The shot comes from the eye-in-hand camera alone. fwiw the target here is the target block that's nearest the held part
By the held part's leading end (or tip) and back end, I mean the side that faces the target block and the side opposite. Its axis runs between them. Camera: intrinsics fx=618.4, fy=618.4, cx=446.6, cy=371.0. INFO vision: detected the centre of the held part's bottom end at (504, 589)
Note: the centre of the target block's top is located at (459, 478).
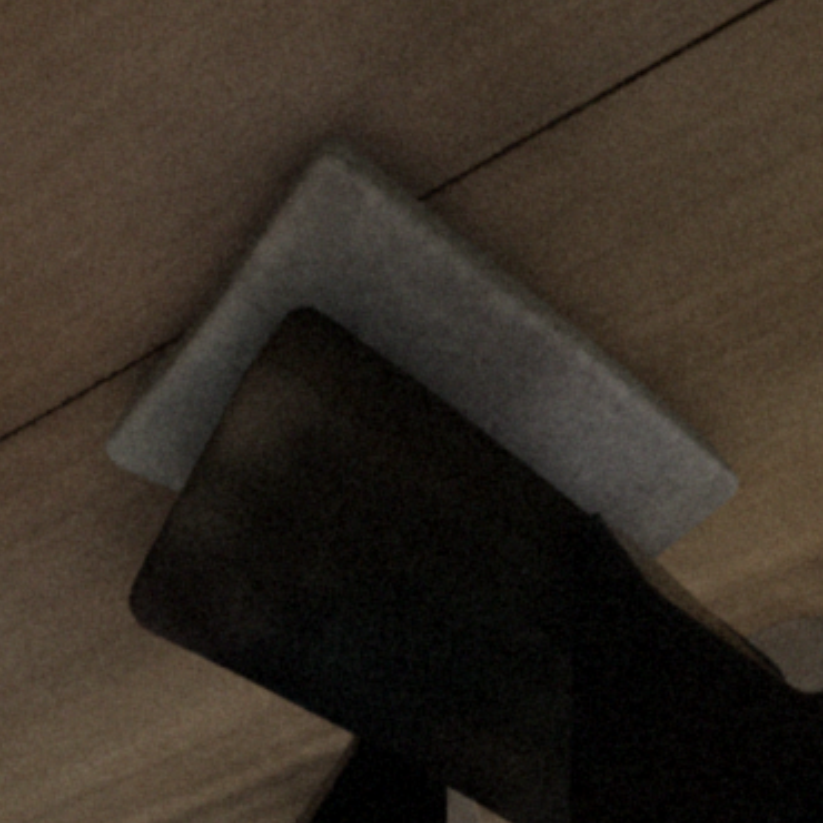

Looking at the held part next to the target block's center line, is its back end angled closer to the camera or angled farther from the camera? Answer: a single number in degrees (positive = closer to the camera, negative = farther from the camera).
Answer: +10
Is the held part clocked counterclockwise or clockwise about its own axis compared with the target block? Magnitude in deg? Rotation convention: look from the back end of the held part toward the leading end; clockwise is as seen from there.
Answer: 0°
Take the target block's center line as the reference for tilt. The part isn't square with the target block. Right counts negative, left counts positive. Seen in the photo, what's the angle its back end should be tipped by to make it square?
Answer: -5°
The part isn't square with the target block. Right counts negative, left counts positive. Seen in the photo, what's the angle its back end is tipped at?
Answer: 5°
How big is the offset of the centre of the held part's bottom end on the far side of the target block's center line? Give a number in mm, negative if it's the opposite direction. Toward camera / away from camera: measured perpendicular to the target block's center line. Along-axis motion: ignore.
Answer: +19.0
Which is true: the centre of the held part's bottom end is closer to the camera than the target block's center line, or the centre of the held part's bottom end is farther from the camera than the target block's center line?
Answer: farther
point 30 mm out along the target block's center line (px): (484, 604)
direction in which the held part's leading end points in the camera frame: [0.00, -0.41, 0.91]
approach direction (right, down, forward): [-0.12, -0.54, 0.84]
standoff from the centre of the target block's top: 13.8 mm
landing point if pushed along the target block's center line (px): (492, 536)
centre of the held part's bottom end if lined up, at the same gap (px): (469, 529)
